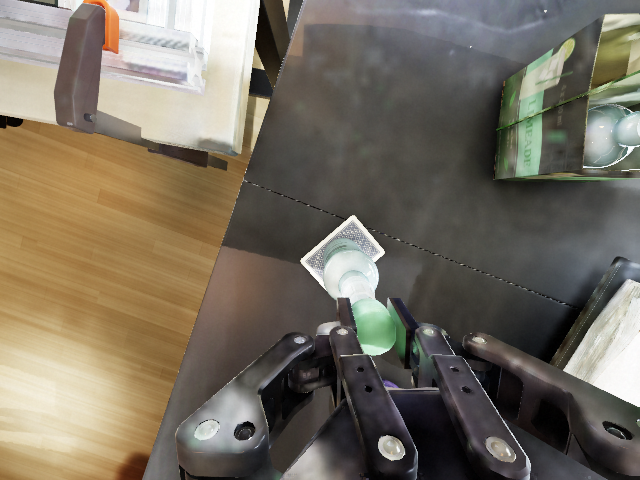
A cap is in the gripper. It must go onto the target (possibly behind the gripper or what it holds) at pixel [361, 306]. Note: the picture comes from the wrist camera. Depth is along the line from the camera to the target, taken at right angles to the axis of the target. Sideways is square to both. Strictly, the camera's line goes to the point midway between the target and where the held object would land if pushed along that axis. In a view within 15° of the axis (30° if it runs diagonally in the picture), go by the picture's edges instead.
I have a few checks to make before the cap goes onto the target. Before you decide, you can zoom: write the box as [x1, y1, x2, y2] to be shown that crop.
[320, 250, 420, 350]
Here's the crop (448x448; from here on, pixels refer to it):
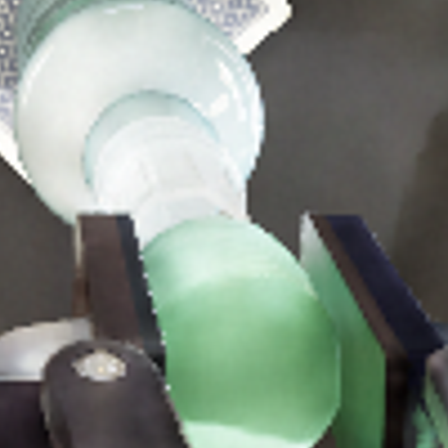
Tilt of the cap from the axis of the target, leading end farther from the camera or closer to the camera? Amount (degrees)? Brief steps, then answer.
If it were straight, the cap would be seen about 26° from end-on
It's seen about 23° from end-on
Its tail end leans 26 - 23 = 3° closer to the camera, so its leading end points farther from the camera
Answer: farther, 3°
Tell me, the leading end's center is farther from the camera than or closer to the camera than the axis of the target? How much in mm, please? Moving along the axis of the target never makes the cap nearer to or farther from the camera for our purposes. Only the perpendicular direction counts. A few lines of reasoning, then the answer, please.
Leading end at (210, 303), target at (187, 251)
Gap along the axis ≈ 14.3 mm
Pushed straight on, it lands at (194, 262)
Its miss has a component of 12.7 px farther from the camera
Scale that way ≈ 6.42 px/mm
Offset = 12.7 / 6.42 = 2.0 mm
Answer: farther, 2.0 mm
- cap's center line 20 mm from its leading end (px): (239, 366)
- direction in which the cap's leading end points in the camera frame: [0.00, -0.10, 1.00]
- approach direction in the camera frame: [0.00, -0.15, 0.99]
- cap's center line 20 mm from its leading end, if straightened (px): (238, 375)
